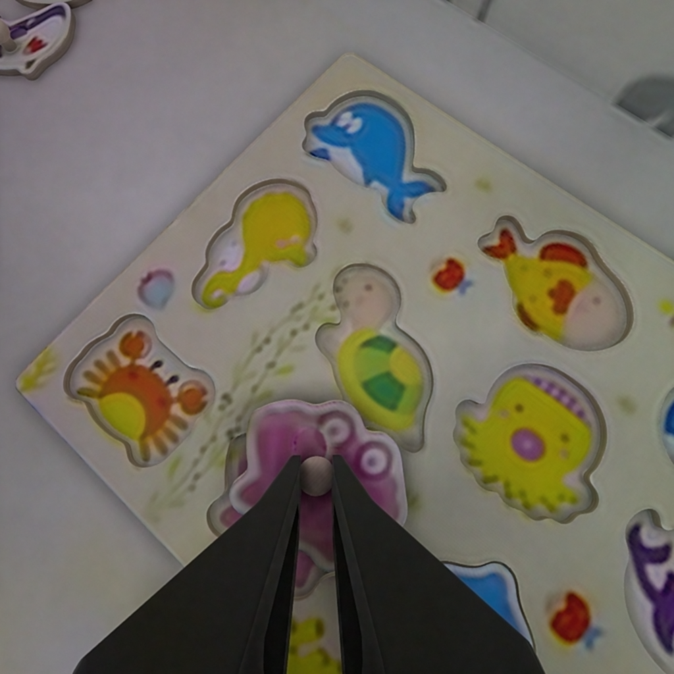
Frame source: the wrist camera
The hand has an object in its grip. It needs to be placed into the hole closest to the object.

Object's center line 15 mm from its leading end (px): (323, 490)
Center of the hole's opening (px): (292, 503)
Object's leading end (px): (321, 474)
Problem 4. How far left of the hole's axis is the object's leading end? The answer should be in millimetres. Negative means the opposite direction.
-11.5
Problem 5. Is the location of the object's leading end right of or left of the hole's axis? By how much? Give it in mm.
Right, 11.5 mm
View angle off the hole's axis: 15°
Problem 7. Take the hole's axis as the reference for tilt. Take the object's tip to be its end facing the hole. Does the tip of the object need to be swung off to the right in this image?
Yes.
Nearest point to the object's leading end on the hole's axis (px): (288, 510)
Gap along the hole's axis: 9.9 mm
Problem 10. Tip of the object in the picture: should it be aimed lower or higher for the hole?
lower
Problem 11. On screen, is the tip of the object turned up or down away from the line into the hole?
up
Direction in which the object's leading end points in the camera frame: [-0.08, 0.05, 1.00]
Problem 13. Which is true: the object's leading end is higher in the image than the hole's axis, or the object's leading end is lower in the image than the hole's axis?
Higher
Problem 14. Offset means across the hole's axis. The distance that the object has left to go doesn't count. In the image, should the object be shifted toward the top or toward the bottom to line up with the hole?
Toward the bottom
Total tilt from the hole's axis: 11°
